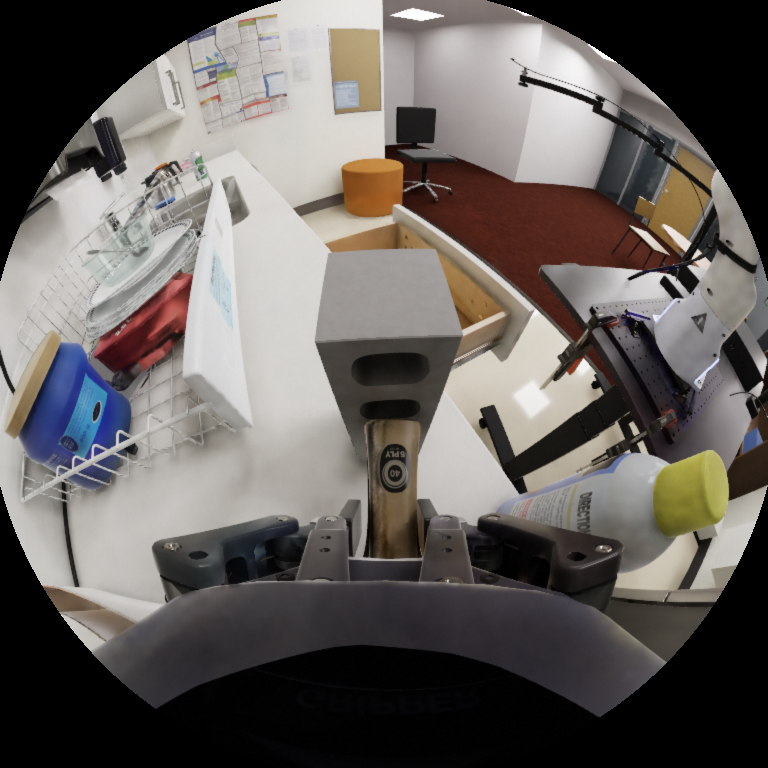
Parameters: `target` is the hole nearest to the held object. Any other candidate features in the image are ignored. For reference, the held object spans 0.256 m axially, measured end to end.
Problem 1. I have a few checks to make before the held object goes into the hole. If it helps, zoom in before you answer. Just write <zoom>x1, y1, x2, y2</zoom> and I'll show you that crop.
<zoom>270, 320, 530, 580</zoom>
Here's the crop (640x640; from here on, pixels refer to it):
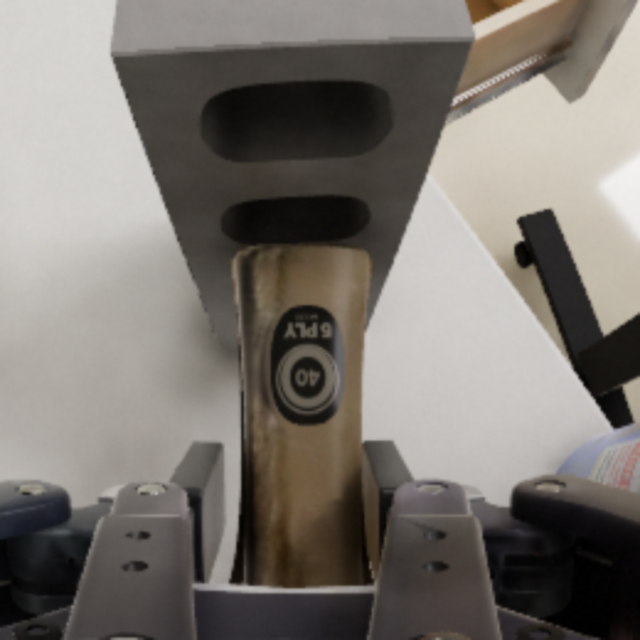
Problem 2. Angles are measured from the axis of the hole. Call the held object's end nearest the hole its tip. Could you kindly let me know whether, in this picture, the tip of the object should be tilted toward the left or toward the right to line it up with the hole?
The tip should be tilted toward the left.
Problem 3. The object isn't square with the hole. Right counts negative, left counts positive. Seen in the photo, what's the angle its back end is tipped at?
4°
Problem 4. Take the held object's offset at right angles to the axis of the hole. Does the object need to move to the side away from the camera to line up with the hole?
No
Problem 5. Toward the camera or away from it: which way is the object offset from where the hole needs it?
Away
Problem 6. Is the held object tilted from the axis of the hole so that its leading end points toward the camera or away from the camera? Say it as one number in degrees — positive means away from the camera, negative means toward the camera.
0
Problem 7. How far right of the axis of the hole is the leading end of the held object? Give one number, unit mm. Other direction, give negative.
+0.9
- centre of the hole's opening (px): (295, 222)
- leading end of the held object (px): (302, 259)
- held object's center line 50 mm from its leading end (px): (298, 471)
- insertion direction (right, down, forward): [-0.05, -0.87, 0.50]
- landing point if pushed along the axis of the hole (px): (300, 240)
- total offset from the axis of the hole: 11.2 mm
